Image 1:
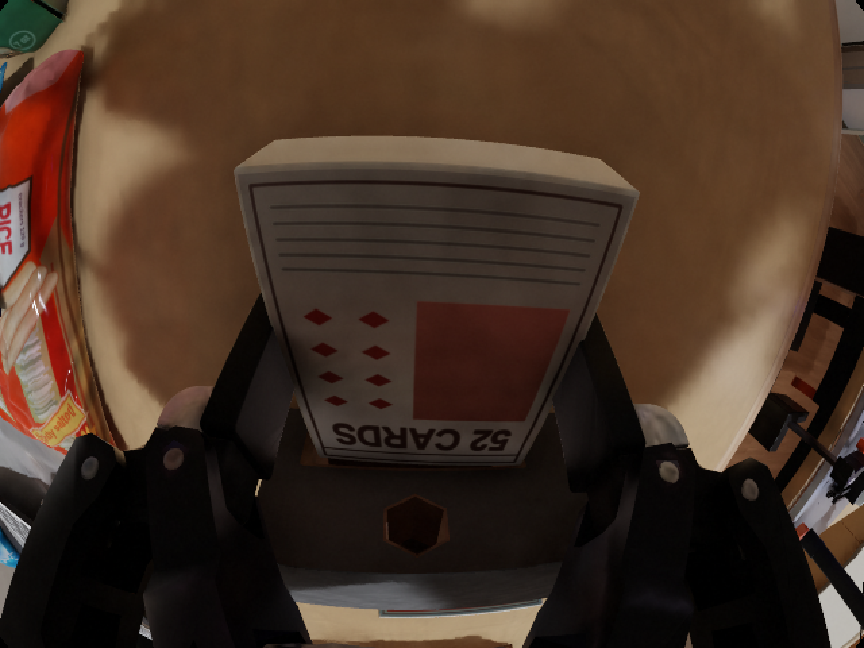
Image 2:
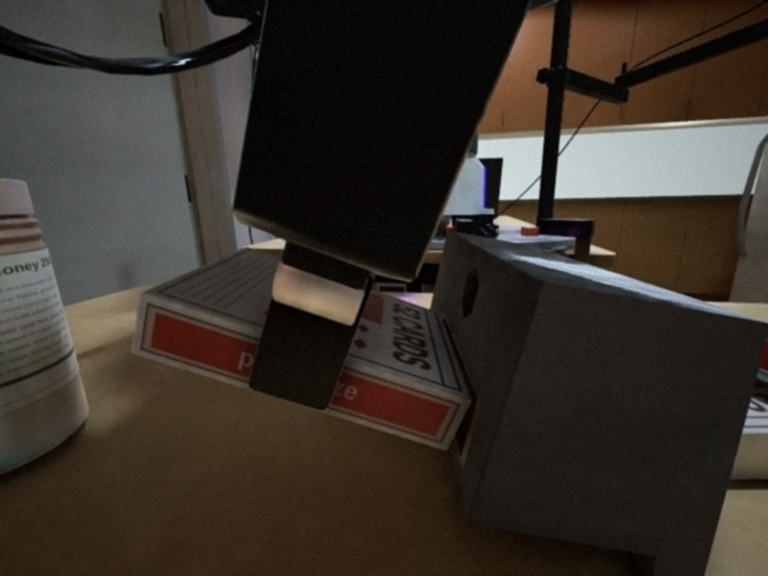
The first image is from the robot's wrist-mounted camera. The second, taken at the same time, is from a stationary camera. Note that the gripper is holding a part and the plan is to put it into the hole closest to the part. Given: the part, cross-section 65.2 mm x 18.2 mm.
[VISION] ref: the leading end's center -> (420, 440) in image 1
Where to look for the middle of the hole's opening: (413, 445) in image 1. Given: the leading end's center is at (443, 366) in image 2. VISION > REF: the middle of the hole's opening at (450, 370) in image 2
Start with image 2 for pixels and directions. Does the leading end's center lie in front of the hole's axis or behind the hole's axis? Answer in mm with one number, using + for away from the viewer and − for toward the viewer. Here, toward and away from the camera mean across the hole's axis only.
2
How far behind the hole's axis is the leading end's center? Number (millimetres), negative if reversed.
2
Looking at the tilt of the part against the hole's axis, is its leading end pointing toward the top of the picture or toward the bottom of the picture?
down
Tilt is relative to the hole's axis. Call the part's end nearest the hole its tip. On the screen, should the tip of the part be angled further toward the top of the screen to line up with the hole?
Yes
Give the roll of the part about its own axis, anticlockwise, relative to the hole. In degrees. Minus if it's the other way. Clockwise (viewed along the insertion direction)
-3
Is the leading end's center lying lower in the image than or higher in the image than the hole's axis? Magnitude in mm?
higher, 1 mm
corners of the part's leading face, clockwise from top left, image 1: (327, 412), (514, 419), (521, 466), (318, 458)
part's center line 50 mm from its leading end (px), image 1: (428, 328)
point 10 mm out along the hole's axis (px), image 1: (415, 425)
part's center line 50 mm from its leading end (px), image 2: (312, 323)
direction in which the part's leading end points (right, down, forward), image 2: [0.94, 0.32, 0.07]
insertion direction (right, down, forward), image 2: [0.98, 0.18, 0.01]
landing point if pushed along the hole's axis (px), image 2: (449, 367)
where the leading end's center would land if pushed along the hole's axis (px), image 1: (420, 445)
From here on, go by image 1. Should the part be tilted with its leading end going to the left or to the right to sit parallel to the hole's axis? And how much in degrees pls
left, 1 deg
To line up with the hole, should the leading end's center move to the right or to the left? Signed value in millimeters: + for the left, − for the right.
2
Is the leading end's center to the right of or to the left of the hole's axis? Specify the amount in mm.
right, 2 mm
